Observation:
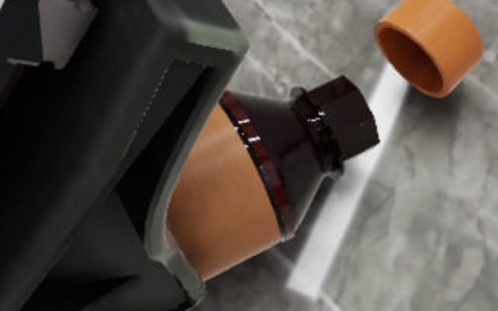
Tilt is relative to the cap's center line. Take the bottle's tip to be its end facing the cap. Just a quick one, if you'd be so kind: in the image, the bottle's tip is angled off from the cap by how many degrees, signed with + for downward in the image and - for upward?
+17°
